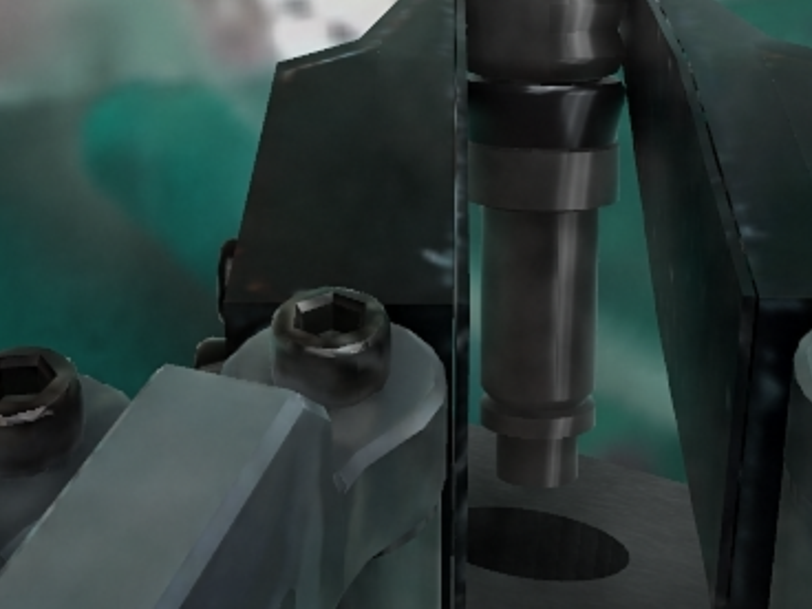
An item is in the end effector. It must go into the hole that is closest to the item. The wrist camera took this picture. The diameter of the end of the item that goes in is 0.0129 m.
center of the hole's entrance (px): [528, 541]
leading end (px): [536, 473]
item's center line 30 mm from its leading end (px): [541, 112]
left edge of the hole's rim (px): [427, 525]
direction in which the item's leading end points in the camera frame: [-0.01, 1.00, 0.03]
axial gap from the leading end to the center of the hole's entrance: 6.2 mm
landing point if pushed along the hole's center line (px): [527, 548]

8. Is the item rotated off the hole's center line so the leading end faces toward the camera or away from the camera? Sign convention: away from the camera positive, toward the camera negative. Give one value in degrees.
2

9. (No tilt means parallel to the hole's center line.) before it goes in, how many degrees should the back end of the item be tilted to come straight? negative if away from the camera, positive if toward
-2°

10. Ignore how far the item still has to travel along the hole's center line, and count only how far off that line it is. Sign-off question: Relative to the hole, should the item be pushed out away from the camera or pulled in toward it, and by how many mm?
Out away from the camera, 1.7 mm

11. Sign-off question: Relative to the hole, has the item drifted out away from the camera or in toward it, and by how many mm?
In toward the camera, 1.7 mm
